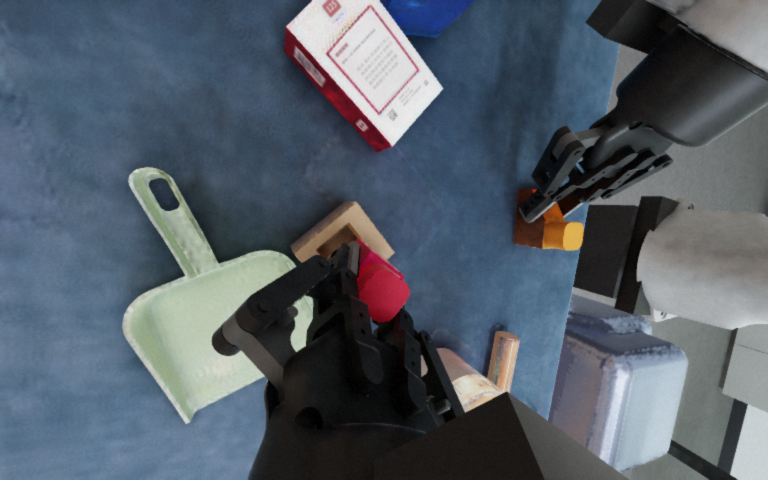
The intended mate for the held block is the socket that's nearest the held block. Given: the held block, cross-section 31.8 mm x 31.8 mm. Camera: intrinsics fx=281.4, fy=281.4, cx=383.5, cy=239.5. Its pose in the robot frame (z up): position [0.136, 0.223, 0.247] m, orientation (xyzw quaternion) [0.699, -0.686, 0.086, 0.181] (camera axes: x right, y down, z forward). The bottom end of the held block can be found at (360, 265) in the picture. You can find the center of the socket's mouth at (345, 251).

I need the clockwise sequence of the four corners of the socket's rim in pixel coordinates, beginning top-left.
(315, 249), (348, 222), (373, 253), (342, 280)
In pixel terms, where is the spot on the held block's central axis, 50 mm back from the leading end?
(379, 290)
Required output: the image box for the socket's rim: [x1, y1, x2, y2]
[315, 222, 373, 280]
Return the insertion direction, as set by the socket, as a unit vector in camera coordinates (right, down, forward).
[-0.37, -0.13, 0.92]
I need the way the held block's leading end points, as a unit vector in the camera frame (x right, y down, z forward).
[-0.30, -0.23, 0.93]
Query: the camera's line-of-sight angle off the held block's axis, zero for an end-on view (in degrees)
23°
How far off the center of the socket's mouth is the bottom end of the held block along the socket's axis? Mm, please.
Unclear at this size: probably 0 to 9 mm. A closer look would help.
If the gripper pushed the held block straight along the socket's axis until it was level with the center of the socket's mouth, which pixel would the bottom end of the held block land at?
(358, 263)
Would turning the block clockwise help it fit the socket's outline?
Yes.
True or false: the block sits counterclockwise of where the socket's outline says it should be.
True.
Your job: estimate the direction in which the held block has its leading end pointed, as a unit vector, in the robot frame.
[0.09, -0.06, -0.99]
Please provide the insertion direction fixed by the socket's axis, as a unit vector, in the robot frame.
[0.00, 0.00, -1.00]
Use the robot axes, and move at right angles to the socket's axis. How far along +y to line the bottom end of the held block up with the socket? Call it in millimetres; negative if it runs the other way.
10
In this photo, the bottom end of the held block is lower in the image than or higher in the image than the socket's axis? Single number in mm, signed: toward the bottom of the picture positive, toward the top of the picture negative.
10
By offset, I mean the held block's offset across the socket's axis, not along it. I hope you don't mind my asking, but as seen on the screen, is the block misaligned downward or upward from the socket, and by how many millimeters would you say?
Downward, 10 mm
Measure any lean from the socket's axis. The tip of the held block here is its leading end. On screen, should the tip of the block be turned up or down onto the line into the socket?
down
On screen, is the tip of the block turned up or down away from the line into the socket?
up
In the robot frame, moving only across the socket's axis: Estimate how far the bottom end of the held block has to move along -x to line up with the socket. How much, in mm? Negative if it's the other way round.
-10
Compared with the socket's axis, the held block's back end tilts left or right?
Left
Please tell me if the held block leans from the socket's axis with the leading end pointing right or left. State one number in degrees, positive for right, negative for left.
4
